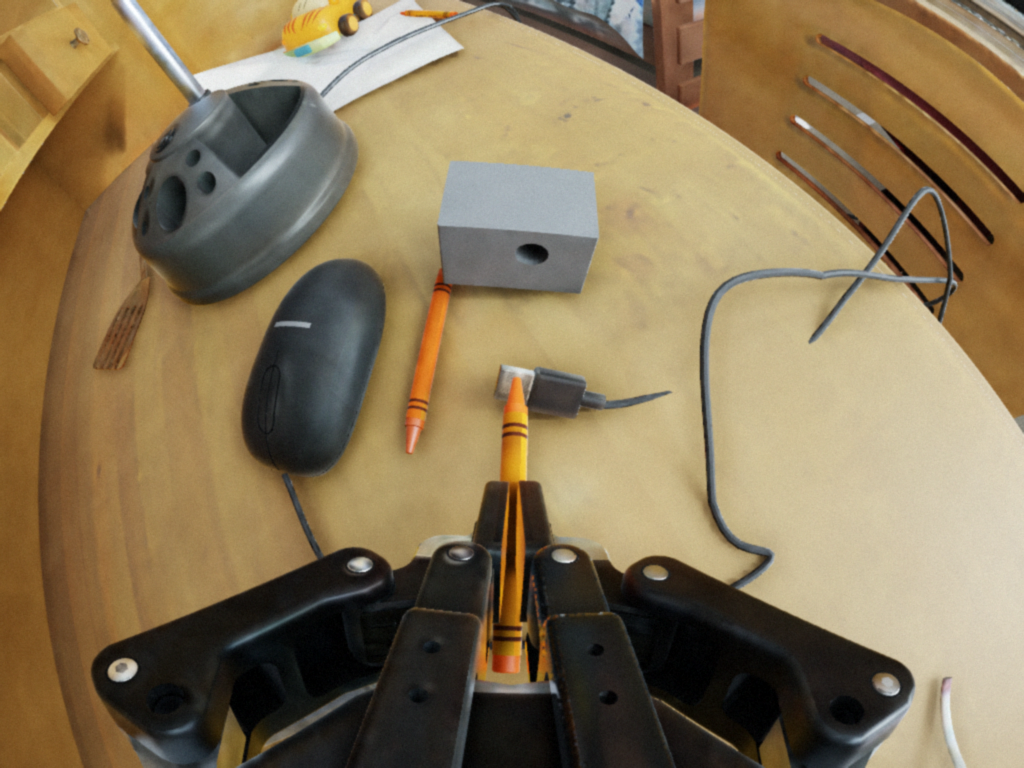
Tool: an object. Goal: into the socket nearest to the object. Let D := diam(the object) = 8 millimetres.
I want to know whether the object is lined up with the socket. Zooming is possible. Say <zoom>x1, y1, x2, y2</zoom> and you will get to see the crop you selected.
<zoom>410, 170, 690, 450</zoom>
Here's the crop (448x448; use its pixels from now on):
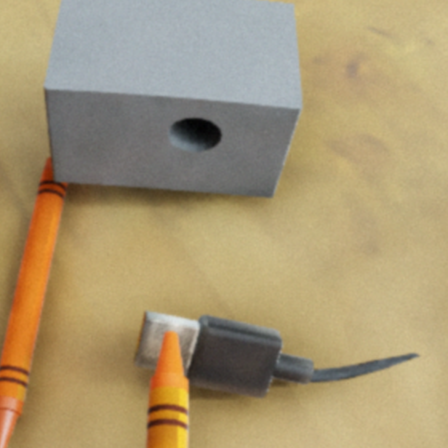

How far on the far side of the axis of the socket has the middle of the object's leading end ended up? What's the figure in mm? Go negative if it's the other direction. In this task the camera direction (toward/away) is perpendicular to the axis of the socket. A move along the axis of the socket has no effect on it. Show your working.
Leading end at (170, 333), socket at (194, 135)
Gap along the axis ≈ 50.6 mm
Pushed straight in, it lands at (180, 139)
Its miss has a component of 4.8 px further from the camera
Scale that way ≈ 2.63 px/mm
Offset = 4.8 / 2.63 = 1.8 mm
=> 1.8

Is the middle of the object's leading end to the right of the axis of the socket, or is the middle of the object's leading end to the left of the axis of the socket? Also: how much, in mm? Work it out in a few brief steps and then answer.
Leading end at (170, 333), socket at (194, 135)
Gap along the axis ≈ 50.6 mm
Pushed straight in, it lands at (180, 139)
Its miss has a component of 14.3 px to the left
Scale that way ≈ 4.22 px/mm
Offset = 14.3 / 4.22 = 3.4 mm
=> Left, 3.4 mm

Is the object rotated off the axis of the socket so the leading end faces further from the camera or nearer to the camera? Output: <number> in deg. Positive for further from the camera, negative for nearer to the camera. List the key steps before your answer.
Leading end at (170, 333)
20 mm back along its center line: (167, 423)
If it were straight, that would be at (166, 426)
The difference has a component of 2.7 px nearer to the camera
At about 1.53 px/mm, that's 2.7 / 1.53 = 1.8 mm
Its back end leans asin(1.8 / 20) = 5° that way, so its leading end points further from the camera
=> 5

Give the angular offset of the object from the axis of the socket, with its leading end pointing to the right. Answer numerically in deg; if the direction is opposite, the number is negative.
-1

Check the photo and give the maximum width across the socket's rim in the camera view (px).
54 px

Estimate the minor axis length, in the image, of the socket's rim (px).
34 px

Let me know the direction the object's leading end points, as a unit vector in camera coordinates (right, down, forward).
[0.04, -0.88, 0.48]

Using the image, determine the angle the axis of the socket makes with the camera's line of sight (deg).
51 degrees

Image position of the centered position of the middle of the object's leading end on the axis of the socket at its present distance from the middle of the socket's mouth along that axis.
(187, 330)
